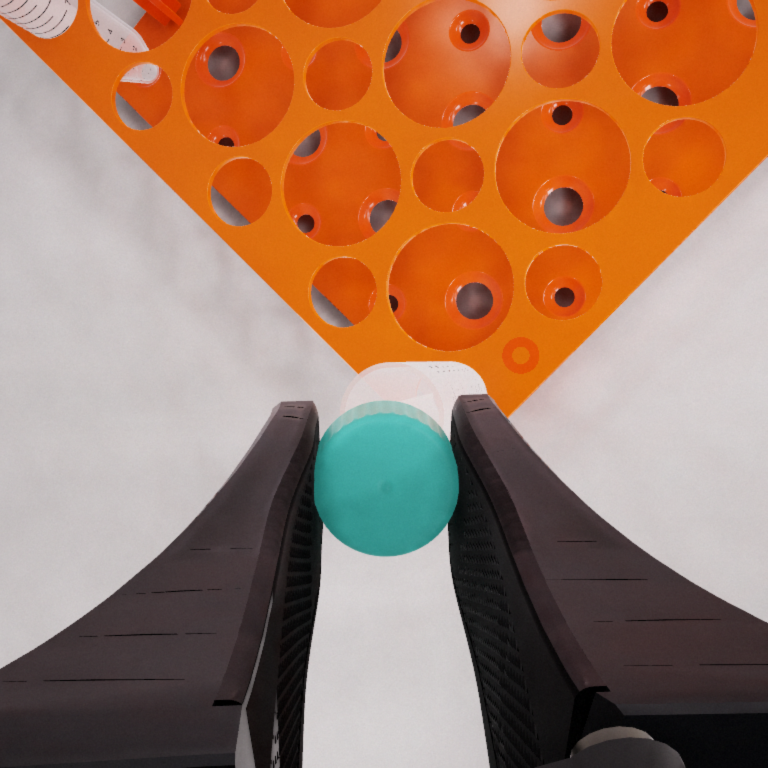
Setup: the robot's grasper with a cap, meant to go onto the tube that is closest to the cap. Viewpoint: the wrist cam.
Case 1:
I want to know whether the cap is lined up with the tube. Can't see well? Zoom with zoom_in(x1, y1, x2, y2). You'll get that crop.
zoom_in(150, 340, 500, 690)
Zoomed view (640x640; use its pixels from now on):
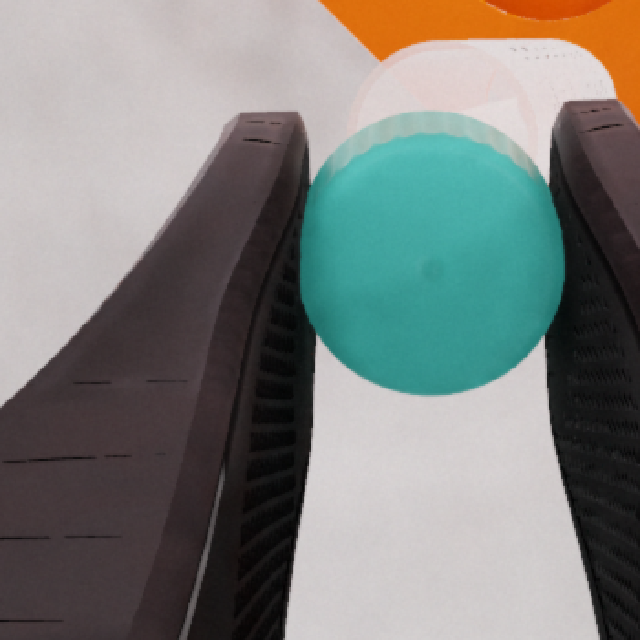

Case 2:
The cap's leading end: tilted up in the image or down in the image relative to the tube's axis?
up

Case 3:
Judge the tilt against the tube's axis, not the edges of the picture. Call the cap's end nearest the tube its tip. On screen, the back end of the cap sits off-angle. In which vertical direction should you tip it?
Up

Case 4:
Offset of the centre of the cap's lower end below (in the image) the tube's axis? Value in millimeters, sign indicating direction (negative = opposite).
8

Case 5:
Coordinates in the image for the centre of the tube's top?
(440, 138)

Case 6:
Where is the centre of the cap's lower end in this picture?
(429, 238)

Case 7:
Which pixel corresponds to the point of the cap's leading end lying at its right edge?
(558, 235)

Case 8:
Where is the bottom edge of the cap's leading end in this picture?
(428, 364)

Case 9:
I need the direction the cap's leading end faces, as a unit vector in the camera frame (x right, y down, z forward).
[-0.02, -0.11, 0.99]

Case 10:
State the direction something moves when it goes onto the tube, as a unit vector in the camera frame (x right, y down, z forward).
[0.23, -0.04, 0.97]

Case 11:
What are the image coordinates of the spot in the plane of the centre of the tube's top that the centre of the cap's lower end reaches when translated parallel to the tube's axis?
(445, 227)

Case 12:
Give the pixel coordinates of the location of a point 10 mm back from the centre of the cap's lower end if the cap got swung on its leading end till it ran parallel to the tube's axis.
(398, 257)
